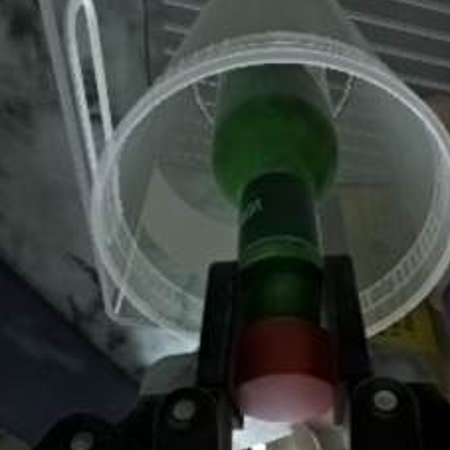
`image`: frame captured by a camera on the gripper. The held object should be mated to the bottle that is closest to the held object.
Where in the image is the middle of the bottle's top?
(282, 339)
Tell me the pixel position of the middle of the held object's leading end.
(283, 347)
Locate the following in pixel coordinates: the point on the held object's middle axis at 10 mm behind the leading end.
(284, 383)
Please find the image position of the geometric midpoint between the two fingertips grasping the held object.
(281, 281)
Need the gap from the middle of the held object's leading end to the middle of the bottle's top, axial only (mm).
5.4 mm
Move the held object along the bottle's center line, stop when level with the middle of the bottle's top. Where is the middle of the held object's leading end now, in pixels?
(282, 330)
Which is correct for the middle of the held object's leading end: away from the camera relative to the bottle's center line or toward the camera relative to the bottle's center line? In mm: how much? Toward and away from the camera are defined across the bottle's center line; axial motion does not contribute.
toward, 3.8 mm
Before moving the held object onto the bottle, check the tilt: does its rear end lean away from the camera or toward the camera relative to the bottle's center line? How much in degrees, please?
away, 2 degrees
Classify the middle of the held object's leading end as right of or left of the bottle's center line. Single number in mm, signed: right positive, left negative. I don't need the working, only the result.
+0.1
